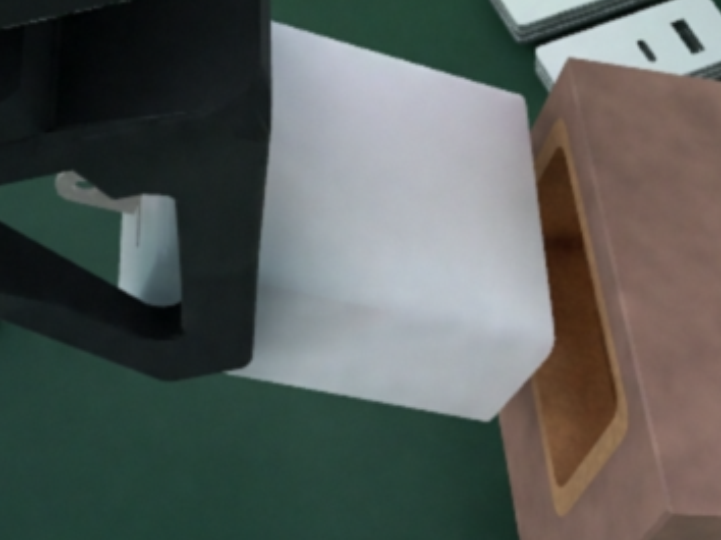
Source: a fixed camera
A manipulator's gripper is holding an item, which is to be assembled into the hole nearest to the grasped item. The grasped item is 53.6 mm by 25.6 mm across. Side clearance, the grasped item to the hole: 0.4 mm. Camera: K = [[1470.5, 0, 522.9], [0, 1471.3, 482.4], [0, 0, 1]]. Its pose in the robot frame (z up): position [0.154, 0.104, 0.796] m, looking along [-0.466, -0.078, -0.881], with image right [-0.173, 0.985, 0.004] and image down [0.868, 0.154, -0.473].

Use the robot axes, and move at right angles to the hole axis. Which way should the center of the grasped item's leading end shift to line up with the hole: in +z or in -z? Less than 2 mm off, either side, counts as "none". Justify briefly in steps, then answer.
Move down in the image ≈ 8.8 mm, along [0.81, 0.05, -0.58]
Move away from the camera ≈ -8.8 mm, along [-0.50, -0.45, -0.74]
z: 8.8 × -0.58 + -8.8 × -0.74 = 1.4 mm
Answer: none
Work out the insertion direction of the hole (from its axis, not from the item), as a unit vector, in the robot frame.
[-0.30, 0.89, -0.34]
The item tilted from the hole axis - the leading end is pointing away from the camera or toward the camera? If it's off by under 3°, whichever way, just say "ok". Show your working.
Leading end at x=505, y=256
30 mm back along its center line: x=339, y=216
If it were straight, that would be at x=332, y=238
The difference has a component of 3.0 px toward the camera
At about 1.51 px/mm, that's 3.0 / 1.51 = 2.0 mm
Its back end leans asin(2.0 / 30) = 4° that way, so its leading end points away from the camera
Answer: Away
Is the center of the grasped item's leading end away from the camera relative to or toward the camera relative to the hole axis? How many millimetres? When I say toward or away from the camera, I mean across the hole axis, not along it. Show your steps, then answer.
Leading end at x=505, y=256, hole at x=559, y=314
Gap along the axis ≈ 7.4 mm
Pushed straight in, it lands at x=545, y=260
Its miss has a component of 19.8 px away from the camera
Scale that way ≈ 2.24 px/mm
Offset = 19.8 / 2.24 = 8.8 mm
Answer: Away, 8.8 mm
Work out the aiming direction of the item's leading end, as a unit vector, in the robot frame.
[-0.23, 0.86, -0.46]
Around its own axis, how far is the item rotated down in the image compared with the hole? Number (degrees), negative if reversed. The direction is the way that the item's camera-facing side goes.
2
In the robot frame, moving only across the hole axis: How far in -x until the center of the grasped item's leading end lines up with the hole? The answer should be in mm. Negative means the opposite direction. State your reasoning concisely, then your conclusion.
Move down in the image ≈ 8.8 mm, along [0.81, 0.05, -0.58]
Move away from the camera ≈ -8.8 mm, along [-0.50, -0.45, -0.74]
x: 8.8 × 0.81 + -8.8 × -0.5 = 11.5 mm
Answer: -11.5
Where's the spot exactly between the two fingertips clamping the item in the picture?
x=209, y=219
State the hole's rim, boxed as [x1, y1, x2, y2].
[509, 138, 620, 494]
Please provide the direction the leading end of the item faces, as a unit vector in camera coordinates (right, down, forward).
[0.88, 0.15, 0.44]
